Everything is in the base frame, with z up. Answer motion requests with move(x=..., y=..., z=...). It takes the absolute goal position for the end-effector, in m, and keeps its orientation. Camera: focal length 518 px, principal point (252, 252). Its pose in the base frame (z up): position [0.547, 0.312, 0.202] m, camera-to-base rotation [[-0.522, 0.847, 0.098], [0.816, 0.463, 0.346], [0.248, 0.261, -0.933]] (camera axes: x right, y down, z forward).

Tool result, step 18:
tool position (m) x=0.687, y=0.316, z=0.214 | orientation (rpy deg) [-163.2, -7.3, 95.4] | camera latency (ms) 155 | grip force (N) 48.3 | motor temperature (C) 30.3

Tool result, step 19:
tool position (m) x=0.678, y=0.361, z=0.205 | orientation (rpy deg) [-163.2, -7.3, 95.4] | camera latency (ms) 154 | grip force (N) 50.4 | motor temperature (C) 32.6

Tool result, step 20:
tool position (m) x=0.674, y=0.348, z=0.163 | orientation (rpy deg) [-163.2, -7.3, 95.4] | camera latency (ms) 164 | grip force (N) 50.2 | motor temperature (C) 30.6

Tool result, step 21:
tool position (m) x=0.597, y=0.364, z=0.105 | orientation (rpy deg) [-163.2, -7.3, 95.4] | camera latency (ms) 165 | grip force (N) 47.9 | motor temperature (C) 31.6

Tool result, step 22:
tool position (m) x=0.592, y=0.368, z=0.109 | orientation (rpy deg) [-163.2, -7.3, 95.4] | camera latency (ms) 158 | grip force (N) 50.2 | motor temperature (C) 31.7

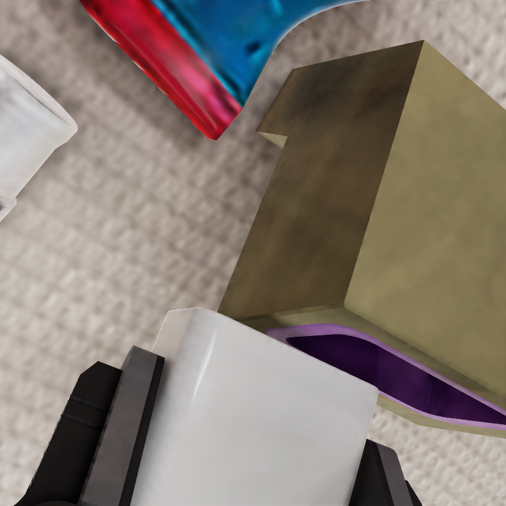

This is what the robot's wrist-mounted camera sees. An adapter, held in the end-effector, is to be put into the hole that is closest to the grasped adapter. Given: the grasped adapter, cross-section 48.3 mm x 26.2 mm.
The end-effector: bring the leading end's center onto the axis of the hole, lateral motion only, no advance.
move(x=0.586, y=0.393, z=0.121)
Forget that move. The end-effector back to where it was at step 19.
move(x=0.678, y=0.361, z=0.205)
